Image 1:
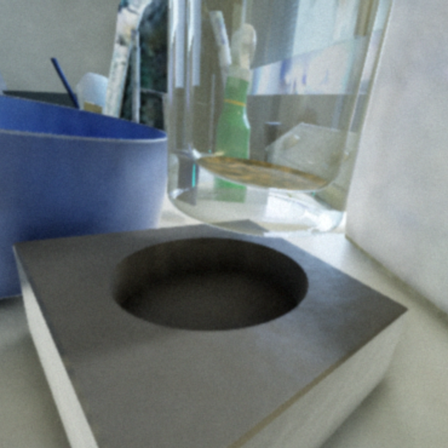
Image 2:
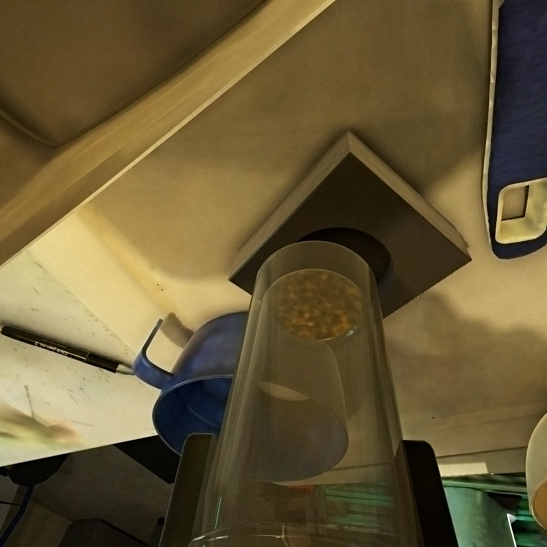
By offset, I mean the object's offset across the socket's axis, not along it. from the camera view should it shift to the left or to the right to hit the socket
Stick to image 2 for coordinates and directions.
to the right
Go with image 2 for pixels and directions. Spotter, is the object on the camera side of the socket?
Yes
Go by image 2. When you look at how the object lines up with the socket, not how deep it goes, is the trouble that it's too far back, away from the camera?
No
